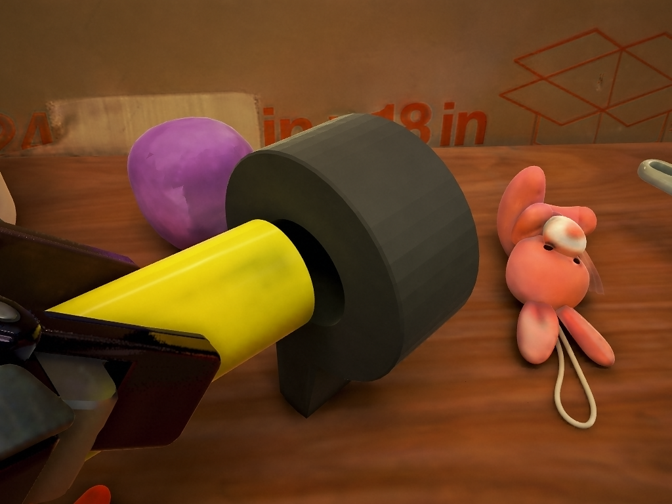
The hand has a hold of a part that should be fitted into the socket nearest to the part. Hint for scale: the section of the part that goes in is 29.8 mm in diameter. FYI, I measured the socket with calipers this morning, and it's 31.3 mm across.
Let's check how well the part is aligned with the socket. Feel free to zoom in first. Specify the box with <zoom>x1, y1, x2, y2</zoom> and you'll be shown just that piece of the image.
<zoom>130, 70, 430, 370</zoom>
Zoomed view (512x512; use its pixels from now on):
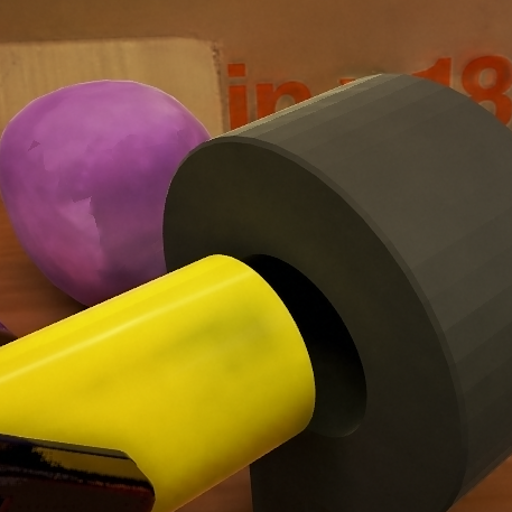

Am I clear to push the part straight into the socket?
No. Tilt the part's rear end 3° toward the bottom of the picture, pivoting on its leading end. Move the part 0.4 cm toward the bottom of the picture and 0.1 cm nearer to the camera. Then slide it straight in.
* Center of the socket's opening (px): [292, 348]
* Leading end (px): [251, 346]
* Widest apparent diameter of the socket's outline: 206 px
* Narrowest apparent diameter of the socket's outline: 103 px
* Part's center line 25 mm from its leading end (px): [103, 422]
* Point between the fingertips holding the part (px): [39, 469]
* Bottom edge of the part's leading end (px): [298, 433]
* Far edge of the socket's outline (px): [252, 371]
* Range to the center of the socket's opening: 13.3 cm
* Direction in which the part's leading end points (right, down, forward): [0.72, -0.39, 0.57]
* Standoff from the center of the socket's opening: 0.5 cm
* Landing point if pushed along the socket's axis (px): [276, 330]
